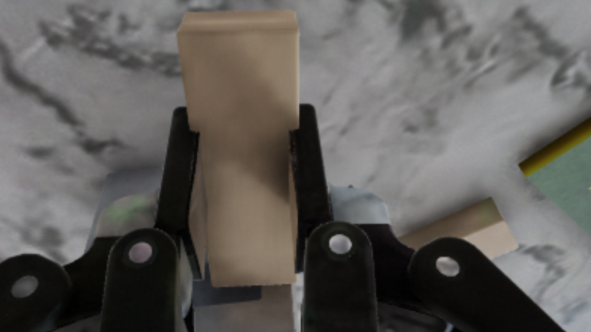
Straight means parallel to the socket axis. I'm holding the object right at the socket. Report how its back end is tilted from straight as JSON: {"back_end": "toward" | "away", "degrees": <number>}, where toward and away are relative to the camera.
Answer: {"back_end": "away", "degrees": 8}
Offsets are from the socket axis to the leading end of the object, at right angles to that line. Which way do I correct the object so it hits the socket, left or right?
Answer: left
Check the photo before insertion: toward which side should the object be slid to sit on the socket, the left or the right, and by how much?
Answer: The left, 12 mm
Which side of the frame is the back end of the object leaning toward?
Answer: Right
